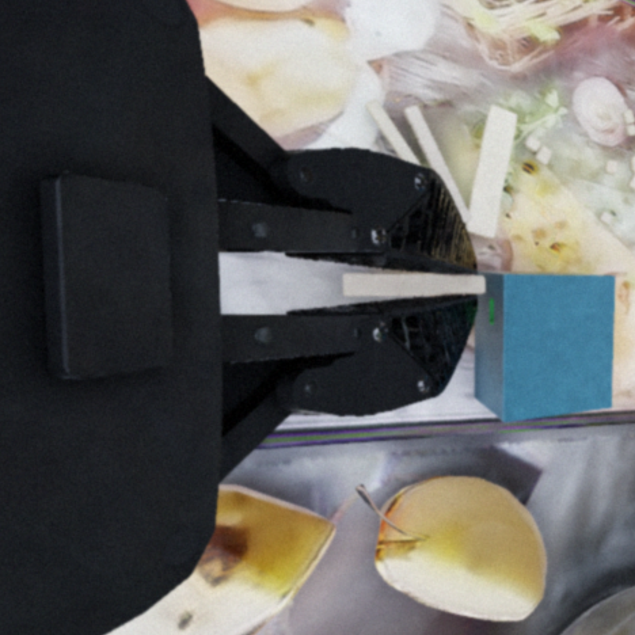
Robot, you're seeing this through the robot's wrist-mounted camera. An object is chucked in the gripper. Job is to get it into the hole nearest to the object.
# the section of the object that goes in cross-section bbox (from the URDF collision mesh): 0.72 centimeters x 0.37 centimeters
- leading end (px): (484, 284)
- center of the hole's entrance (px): (491, 311)
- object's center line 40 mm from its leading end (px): (363, 284)
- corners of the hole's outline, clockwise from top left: (489, 300), (493, 301), (493, 322), (489, 321)
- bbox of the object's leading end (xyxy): [483, 275, 486, 294]
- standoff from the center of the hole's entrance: 1.2 mm
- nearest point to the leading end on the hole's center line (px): (488, 311)
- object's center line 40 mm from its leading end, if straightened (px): (364, 284)
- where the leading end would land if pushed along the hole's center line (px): (487, 285)
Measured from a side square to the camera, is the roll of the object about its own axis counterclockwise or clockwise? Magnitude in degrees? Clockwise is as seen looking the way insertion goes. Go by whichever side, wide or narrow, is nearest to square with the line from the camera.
Hard to tell from this view: probably between 12 deg clockwise and 22 deg counterclockwise. A closer look or another angle would help.
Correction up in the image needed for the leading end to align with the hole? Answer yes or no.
no
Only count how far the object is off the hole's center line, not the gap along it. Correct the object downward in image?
Yes
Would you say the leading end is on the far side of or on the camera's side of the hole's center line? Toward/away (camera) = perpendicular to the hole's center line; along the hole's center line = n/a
far side
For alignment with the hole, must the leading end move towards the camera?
yes
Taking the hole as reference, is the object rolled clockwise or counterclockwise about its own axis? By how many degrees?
Can't tell exactly from this view: somewhere between 11 deg clockwise and 22 deg counterclockwise. I'd look again from closer, or from another side.
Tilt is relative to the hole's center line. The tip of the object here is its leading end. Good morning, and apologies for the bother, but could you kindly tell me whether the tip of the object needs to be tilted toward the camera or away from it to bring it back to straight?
Away
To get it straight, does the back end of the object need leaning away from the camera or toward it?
Toward the camera
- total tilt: 4 deg
